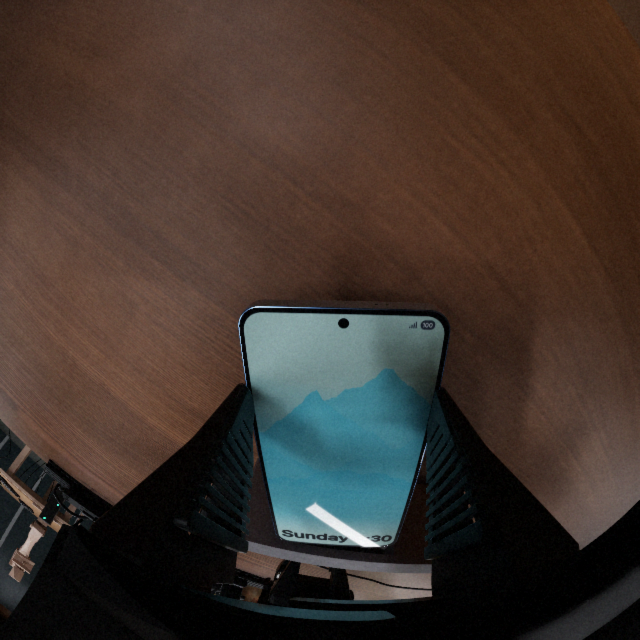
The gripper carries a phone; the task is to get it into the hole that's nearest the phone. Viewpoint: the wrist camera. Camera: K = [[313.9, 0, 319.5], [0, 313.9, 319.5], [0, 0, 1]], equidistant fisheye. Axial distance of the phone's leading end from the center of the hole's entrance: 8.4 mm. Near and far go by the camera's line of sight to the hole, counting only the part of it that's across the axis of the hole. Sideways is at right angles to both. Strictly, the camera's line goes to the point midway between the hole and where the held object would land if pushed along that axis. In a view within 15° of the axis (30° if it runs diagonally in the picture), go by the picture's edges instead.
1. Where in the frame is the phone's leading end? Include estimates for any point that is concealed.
[335, 541]
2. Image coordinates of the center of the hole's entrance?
[337, 542]
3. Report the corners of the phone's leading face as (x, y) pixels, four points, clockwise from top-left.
[284, 531], [388, 537], [388, 547], [282, 541]
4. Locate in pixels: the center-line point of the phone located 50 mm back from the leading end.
[338, 495]
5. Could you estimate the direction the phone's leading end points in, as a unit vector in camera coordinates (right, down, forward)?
[0.01, 0.93, 0.37]
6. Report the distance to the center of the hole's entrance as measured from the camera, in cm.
21.2 cm
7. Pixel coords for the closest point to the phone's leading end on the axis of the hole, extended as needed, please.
[339, 538]
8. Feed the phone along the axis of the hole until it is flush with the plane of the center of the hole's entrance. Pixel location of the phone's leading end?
[333, 544]
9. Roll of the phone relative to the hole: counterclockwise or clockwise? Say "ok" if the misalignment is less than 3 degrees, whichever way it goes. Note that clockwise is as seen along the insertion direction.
ok
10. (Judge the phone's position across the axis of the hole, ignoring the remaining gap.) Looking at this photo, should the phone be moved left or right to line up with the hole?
It should be moved right.
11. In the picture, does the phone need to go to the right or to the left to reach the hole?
It needs to go to the right.
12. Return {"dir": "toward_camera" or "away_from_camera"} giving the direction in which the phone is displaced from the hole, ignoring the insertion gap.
{"dir": "toward_camera"}
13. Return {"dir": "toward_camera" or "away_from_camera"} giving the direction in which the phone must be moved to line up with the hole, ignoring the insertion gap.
{"dir": "away_from_camera"}
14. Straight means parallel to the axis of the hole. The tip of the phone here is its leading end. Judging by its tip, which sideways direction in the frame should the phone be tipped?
Left
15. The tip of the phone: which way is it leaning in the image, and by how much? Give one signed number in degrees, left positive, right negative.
-11.8°
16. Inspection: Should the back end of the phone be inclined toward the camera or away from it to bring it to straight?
The back end should be inclined 5.3° toward the camera.
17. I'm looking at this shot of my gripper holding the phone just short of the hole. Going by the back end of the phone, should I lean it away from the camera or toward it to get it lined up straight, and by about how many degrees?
Toward the camera, 5.3°
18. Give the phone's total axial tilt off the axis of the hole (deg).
13.0 degrees
